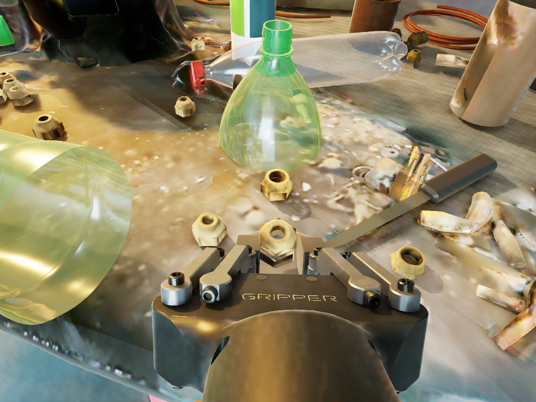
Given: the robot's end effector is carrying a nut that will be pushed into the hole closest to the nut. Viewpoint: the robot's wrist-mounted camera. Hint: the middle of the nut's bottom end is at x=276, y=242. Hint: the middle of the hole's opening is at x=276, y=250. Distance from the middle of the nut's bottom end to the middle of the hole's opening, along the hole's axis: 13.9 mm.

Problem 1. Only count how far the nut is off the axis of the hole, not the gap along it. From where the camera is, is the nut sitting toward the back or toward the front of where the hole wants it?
front
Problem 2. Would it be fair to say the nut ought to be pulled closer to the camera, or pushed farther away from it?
pushed
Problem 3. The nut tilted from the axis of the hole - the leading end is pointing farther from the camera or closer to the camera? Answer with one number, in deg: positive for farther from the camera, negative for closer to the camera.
16
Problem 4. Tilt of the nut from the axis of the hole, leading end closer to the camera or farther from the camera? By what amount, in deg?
16° farther
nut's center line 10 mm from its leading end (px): x=277, y=236
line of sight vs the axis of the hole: 35°
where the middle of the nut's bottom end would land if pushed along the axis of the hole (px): x=275, y=254
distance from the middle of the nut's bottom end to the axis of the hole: 2.9 mm
